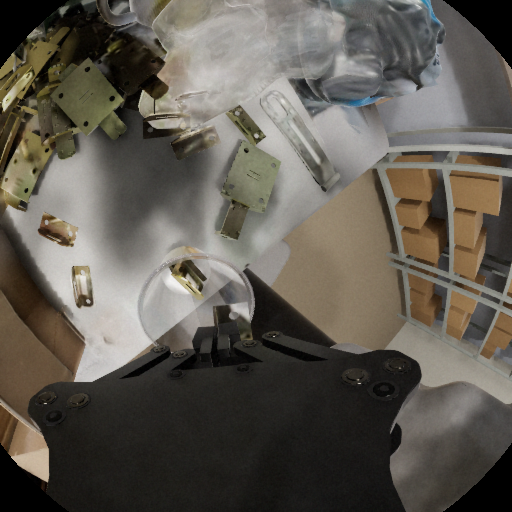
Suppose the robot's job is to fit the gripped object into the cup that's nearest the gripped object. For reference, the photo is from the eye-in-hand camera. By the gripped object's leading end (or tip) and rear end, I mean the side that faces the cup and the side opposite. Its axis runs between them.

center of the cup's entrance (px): [198, 312]
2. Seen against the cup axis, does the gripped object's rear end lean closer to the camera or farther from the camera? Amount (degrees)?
closer, 13°
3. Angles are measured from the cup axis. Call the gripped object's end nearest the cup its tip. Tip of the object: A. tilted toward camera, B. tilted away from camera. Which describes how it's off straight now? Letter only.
B
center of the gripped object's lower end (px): [236, 339]
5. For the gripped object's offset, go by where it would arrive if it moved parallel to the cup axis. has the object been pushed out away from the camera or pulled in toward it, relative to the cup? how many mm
pushed out away from the camera, 8.5 mm
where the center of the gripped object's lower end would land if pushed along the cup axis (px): [223, 315]
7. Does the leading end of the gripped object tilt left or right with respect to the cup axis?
right
